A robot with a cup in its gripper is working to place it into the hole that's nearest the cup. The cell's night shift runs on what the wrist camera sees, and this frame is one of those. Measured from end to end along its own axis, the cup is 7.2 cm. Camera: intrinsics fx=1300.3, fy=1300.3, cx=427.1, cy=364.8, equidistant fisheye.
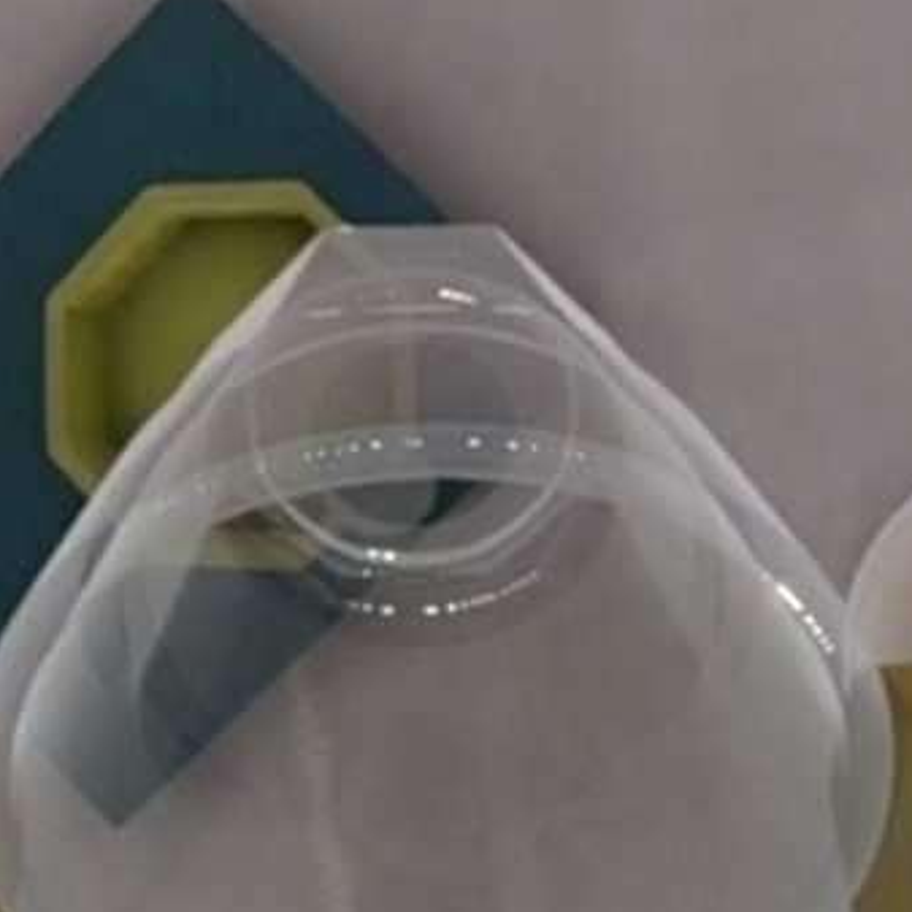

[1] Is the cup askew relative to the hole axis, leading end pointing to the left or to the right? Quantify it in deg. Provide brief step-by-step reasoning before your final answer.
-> Leading end at (412, 409)
50 mm back along its center line: (424, 668)
If it were straight, that would be at (321, 436)
The difference has a component of 92.6 px to the right
At about 12.55 px/mm, that's 92.6 / 12.55 = 7.4 mm
Its rear end leans asin(7.4 / 50) = 9° that way, so its leading end points to the left
Answer: left, 9 degrees
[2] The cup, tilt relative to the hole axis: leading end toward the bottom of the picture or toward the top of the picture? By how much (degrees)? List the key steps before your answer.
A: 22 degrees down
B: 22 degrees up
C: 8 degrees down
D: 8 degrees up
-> Leading end at (412, 409)
50 mm back along its center line: (424, 668)
If it were straight, that would be at (321, 436)
The difference has a component of 238.5 px toward the bottom of the picture
At about 12.53 px/mm, that's 238.5 / 12.53 = 19.0 mm
Its rear end leans asin(19.0 / 50) = 22° that way, so its leading end points toward the top of the picture
Answer: B
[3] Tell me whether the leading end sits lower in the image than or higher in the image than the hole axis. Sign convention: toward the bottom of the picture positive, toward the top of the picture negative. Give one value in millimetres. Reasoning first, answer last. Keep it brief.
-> Leading end at (412, 409), hole at (223, 375)
Gap along the axis ≈ 28.5 mm
Pushed straight in, it lands at (441, 400)
Its miss has a component of 23.9 px toward the bottom of the picture
Scale that way ≈ 7.23 px/mm
Offset = 23.9 / 7.23 = 3.3 mm
Answer: +3.3
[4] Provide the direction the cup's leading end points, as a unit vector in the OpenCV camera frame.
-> [-0.03, -0.39, 0.92]
